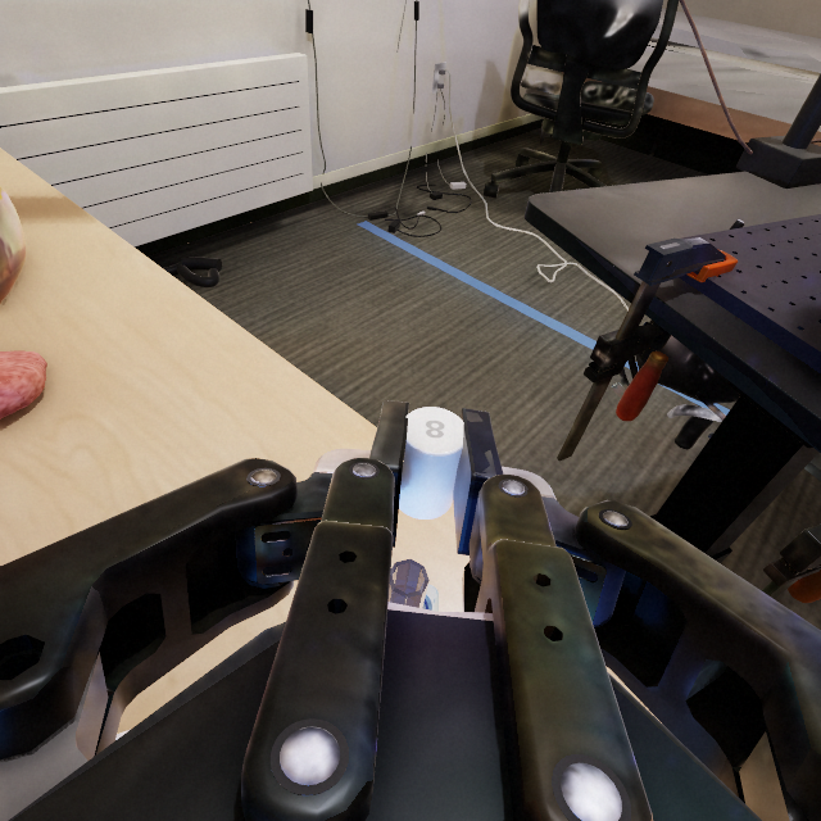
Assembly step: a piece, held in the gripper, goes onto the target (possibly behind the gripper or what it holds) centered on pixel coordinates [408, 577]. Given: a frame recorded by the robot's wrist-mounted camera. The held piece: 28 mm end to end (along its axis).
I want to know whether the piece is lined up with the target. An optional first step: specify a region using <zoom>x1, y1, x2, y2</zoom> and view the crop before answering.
<zoom>280, 340, 570, 630</zoom>
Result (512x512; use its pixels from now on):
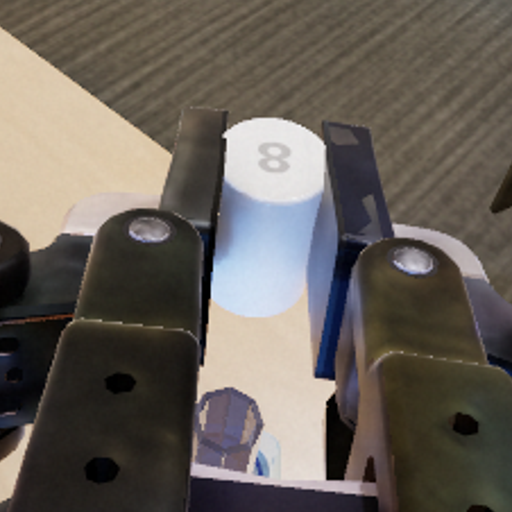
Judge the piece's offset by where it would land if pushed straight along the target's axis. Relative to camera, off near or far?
Far
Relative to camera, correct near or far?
Near
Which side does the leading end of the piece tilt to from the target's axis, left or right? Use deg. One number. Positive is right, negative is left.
0
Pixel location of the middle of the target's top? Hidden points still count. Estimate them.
(227, 419)
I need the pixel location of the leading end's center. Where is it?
(252, 271)
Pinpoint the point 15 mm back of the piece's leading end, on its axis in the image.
(264, 213)
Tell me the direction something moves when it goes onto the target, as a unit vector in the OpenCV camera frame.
[-0.09, 0.70, 0.70]
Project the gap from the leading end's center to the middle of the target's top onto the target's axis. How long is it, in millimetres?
33 mm
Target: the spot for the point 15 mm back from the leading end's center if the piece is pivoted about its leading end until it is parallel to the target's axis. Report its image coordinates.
(263, 214)
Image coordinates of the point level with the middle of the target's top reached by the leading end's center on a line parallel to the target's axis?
(234, 375)
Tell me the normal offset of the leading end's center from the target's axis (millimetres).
9
